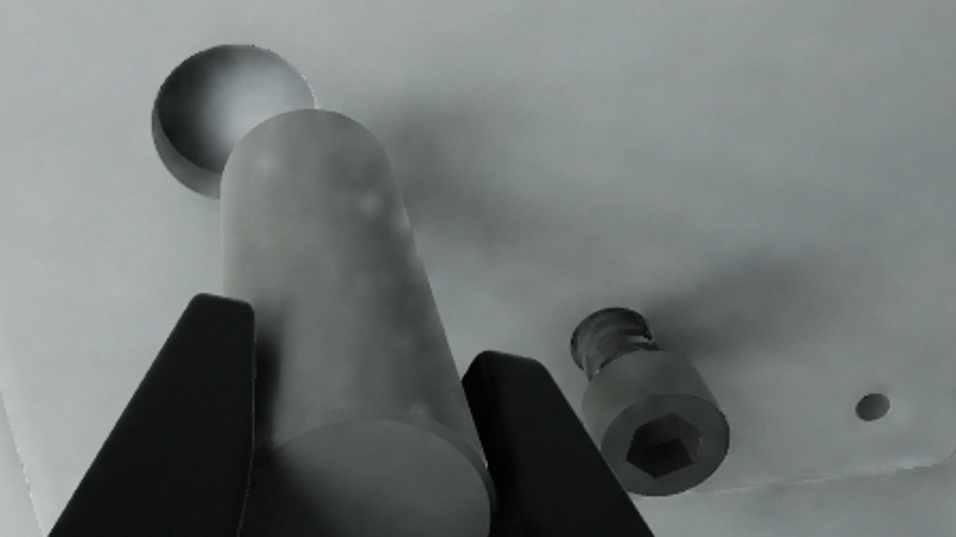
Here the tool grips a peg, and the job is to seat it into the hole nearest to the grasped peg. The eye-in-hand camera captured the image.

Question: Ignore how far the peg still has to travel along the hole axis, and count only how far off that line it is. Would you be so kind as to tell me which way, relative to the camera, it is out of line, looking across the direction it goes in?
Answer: Away from the camera

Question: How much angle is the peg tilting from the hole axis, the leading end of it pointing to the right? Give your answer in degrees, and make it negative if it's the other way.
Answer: -1

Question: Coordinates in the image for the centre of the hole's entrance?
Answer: (235, 126)

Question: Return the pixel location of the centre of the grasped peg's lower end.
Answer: (307, 188)

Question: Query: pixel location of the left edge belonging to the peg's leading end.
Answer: (220, 194)

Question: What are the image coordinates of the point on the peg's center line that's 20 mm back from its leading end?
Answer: (323, 290)

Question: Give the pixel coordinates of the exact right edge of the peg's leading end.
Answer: (393, 183)

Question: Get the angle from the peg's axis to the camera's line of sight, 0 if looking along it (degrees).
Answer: 24

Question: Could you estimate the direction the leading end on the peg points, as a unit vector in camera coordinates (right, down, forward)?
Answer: [0.00, -0.45, 0.89]

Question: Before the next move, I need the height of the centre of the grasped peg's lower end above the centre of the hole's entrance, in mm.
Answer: 15

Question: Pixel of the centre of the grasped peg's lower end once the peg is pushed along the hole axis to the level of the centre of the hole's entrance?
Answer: (300, 130)
